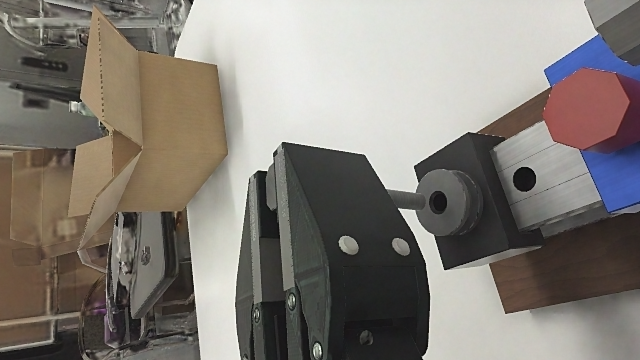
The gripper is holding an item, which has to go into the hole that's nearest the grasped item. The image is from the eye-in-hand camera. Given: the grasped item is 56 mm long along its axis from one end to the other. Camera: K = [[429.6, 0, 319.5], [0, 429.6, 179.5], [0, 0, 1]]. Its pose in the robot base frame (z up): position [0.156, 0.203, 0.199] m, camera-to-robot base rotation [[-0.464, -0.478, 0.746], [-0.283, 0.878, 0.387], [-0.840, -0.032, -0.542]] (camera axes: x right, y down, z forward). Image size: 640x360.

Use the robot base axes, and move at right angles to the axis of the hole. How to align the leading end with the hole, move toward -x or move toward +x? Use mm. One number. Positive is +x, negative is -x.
+0.3
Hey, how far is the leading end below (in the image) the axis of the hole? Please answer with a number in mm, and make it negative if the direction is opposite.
-0.1
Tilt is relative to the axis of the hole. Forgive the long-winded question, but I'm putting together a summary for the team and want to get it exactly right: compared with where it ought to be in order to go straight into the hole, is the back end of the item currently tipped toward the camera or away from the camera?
Away
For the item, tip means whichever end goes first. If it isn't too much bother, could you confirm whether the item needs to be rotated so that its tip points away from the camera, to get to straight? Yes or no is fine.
Yes
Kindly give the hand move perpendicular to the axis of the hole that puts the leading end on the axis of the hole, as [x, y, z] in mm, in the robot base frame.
[0.3, 0.2, 0.0]
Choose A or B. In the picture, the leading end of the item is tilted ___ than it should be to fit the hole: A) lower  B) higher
A
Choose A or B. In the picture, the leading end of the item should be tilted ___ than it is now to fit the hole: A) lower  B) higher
B
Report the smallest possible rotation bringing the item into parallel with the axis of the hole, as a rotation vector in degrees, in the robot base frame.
[-2, -6, 0]
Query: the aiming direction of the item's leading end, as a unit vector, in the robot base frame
[-0.10, 0.04, -0.99]
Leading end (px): [421, 202]
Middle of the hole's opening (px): [438, 202]
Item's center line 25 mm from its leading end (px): [362, 195]
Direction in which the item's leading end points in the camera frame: [0.87, 0.12, 0.48]
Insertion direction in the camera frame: [0.84, 0.03, 0.54]
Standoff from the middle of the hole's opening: 8.6 mm
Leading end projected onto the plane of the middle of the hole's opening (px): [438, 202]
